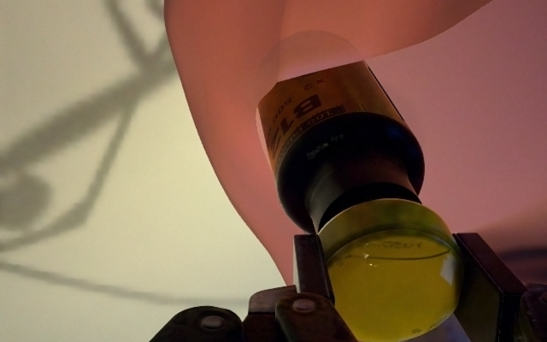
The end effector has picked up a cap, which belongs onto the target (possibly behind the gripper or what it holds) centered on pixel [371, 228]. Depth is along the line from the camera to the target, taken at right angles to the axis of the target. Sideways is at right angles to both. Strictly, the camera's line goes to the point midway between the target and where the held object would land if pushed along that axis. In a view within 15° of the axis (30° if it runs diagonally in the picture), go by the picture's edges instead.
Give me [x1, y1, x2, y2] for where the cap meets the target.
[240, 112, 470, 342]
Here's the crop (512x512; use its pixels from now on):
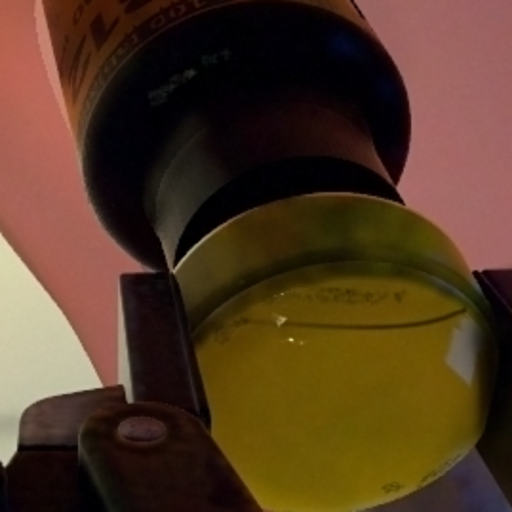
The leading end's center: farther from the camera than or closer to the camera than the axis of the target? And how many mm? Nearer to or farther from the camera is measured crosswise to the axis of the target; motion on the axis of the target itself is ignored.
farther, 2.9 mm
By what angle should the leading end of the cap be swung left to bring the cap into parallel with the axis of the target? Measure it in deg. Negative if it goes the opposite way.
+5
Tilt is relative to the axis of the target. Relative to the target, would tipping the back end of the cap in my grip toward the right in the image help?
Yes
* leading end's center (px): (313, 321)
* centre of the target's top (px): (293, 258)
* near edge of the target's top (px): (254, 166)
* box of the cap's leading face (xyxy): [154, 192, 473, 434]
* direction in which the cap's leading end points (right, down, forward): [-0.04, -0.55, 0.83]
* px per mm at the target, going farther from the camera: 5.9
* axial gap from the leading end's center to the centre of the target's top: 9.2 mm
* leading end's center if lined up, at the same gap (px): (312, 303)
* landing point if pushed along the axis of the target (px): (294, 276)
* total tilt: 5 deg
